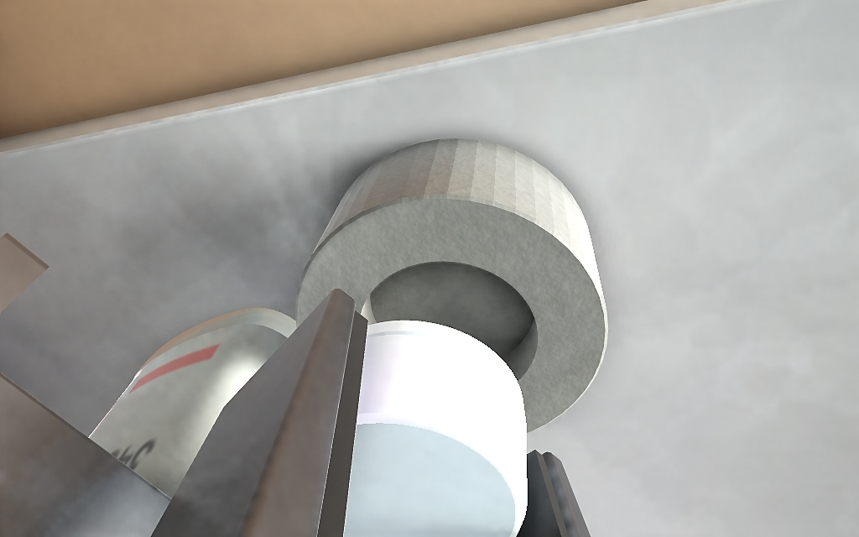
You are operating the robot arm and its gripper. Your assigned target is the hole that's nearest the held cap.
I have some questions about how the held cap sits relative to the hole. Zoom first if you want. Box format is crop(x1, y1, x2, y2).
crop(80, 37, 580, 537)
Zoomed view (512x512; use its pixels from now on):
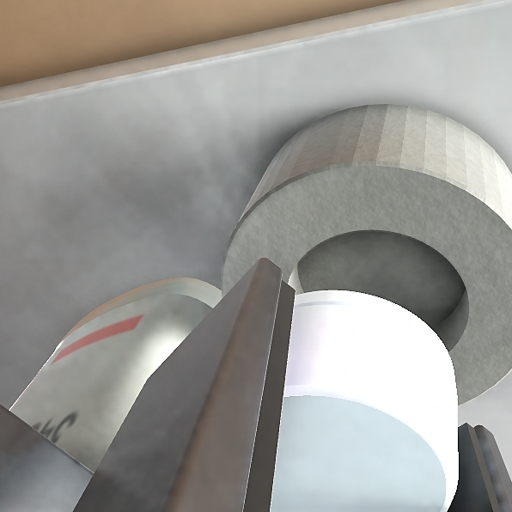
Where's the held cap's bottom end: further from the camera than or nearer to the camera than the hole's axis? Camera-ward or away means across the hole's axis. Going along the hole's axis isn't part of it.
Nearer
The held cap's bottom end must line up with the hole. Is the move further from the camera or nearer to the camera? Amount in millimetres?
Further, 6.5 mm
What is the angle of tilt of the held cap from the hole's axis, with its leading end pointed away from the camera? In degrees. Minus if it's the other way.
0
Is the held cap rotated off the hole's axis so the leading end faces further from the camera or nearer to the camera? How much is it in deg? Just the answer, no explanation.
0°
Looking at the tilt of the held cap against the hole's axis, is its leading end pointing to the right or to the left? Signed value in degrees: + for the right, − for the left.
0
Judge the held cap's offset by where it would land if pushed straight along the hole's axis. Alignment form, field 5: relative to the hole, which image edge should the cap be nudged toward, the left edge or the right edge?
Right edge
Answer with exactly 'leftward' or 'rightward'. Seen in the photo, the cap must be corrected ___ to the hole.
rightward
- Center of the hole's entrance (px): (376, 308)
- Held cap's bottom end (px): (343, 378)
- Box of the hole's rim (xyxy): [286, 230, 468, 375]
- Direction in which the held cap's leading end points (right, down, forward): [0.11, -0.52, 0.85]
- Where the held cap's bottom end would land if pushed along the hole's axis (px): (362, 280)
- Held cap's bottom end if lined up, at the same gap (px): (361, 409)
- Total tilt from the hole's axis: 0°
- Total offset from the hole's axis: 7.6 mm
